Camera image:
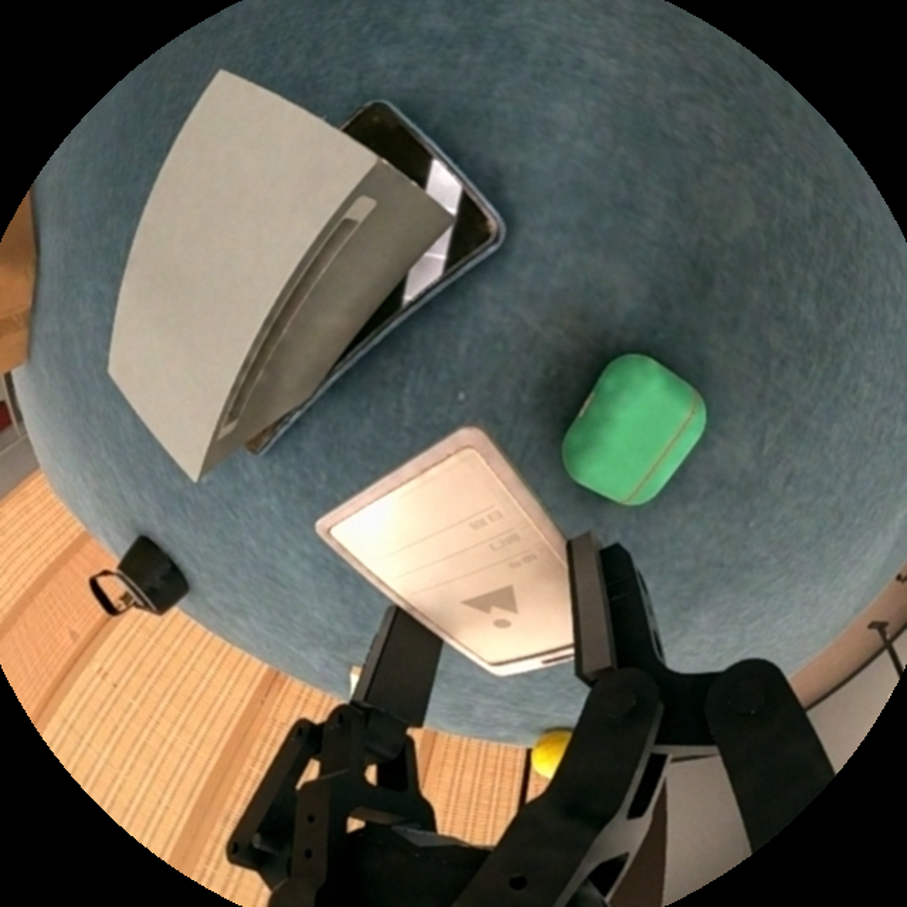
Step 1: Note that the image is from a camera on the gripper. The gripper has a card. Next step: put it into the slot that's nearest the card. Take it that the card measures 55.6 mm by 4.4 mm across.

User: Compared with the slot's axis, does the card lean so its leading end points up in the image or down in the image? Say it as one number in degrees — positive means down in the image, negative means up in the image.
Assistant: -5
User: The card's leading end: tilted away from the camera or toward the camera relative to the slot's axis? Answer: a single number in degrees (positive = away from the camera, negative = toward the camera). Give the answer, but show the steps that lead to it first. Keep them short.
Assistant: Leading end at (377, 481)
50 mm back along its center line: (498, 601)
If it were straight, that would be at (517, 597)
The difference has a component of 10.6 px away from the camera
At about 2.01 px/mm, that's 10.6 / 2.01 = 5.3 mm
Its tail end leans asin(5.3 / 50) = 6° that way, so its leading end points toward the camera
Answer: -6
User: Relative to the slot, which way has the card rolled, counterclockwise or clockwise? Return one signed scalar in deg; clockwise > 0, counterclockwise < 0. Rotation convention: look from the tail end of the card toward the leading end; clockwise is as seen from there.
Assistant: +1
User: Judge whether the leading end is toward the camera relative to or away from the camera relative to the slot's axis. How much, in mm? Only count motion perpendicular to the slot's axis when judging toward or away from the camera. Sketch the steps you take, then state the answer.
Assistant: Leading end at (377, 481), slot at (272, 337)
Gap along the axis ≈ 37.4 mm
Pushed straight in, it lands at (262, 371)
Its miss has a component of 15.9 px away from the camera
Scale that way ≈ 1.55 px/mm
Offset = 15.9 / 1.55 = 10.3 mm
Answer: Away, 10.3 mm
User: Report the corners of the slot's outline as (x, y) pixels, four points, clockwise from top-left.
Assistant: (344, 217), (360, 221), (237, 419), (221, 429)
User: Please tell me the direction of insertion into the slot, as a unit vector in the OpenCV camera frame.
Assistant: [-0.70, -0.67, -0.22]
